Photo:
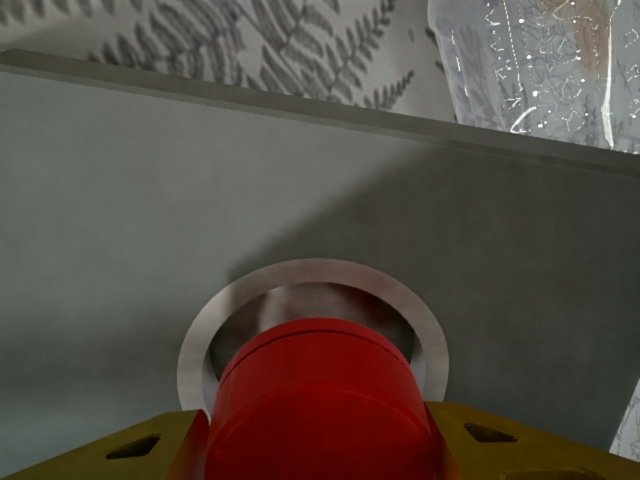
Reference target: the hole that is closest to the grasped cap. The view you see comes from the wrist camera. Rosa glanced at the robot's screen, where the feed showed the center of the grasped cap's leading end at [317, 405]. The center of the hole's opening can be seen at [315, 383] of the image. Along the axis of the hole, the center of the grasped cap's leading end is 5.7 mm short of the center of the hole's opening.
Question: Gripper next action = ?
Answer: It's lined up and straight, so push it straight in.
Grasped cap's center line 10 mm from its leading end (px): [320, 451]
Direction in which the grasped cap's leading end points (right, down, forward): [-0.04, -0.36, 0.93]
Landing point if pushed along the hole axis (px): [316, 383]
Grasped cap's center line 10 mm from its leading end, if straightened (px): [320, 451]
